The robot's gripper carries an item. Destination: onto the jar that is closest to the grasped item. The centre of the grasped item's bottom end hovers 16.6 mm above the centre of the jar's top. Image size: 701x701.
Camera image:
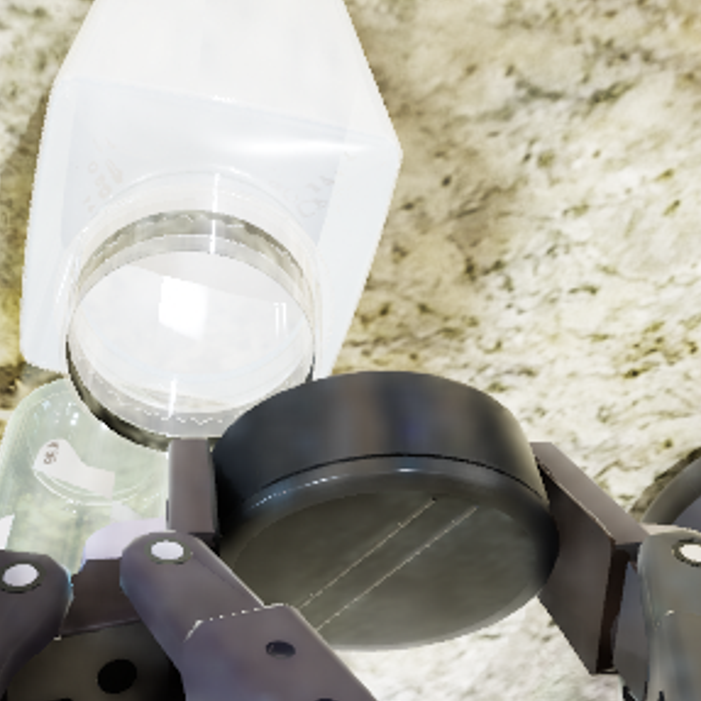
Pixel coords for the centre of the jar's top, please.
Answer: [189, 360]
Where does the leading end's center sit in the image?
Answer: [363, 473]
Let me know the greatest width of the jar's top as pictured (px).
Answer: 266 px
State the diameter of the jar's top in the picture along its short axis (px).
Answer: 216 px
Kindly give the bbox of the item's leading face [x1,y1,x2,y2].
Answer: [205, 368, 527, 557]
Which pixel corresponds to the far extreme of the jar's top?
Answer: [200, 461]
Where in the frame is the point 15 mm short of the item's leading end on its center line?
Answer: [376, 551]
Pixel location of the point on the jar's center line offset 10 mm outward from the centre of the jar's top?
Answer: [186, 393]
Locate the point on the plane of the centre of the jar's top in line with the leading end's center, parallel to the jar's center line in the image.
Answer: [352, 412]
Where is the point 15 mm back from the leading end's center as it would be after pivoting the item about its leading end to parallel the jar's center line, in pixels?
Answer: [374, 538]
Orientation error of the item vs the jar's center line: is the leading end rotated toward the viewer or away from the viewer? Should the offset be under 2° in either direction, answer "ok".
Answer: toward
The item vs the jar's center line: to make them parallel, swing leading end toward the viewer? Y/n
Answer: no
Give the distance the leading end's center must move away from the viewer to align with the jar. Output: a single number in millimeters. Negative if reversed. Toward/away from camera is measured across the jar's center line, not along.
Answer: -13.9
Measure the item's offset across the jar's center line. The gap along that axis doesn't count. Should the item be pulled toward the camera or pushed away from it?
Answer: pulled
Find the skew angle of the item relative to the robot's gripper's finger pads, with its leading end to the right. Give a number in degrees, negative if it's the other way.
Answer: 0.1
